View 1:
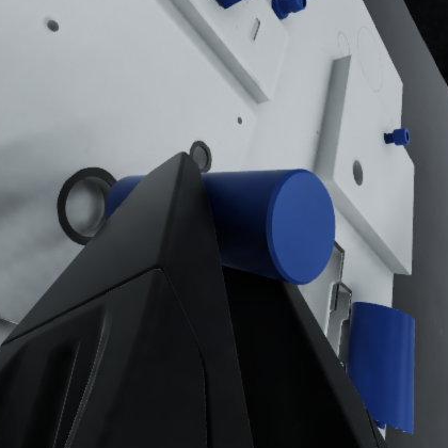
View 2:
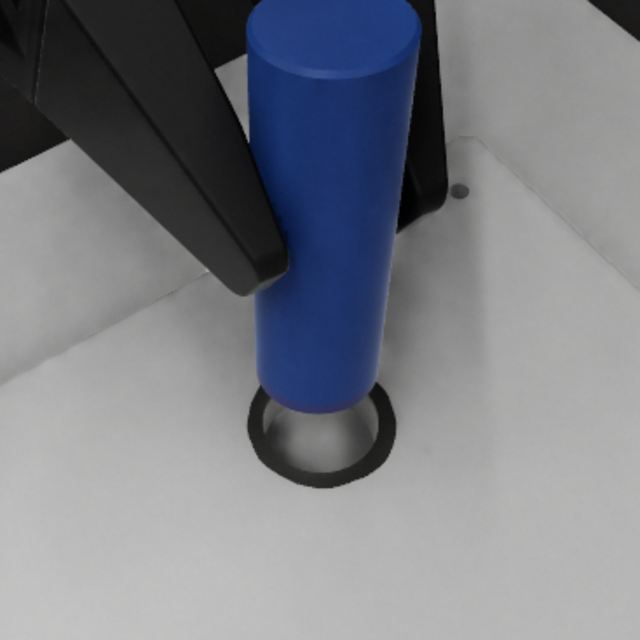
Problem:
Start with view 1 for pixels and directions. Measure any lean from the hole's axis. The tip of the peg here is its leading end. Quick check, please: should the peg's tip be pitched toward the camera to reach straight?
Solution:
Yes
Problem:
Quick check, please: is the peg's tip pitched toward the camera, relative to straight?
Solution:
No
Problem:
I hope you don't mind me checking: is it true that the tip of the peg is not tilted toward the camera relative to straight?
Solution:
Yes
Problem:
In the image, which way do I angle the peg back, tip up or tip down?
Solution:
Tip down
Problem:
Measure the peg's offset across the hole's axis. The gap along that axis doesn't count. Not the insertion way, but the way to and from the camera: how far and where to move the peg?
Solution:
2 mm closer to the camera
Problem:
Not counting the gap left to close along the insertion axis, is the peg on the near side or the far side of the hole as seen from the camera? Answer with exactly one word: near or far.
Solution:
far
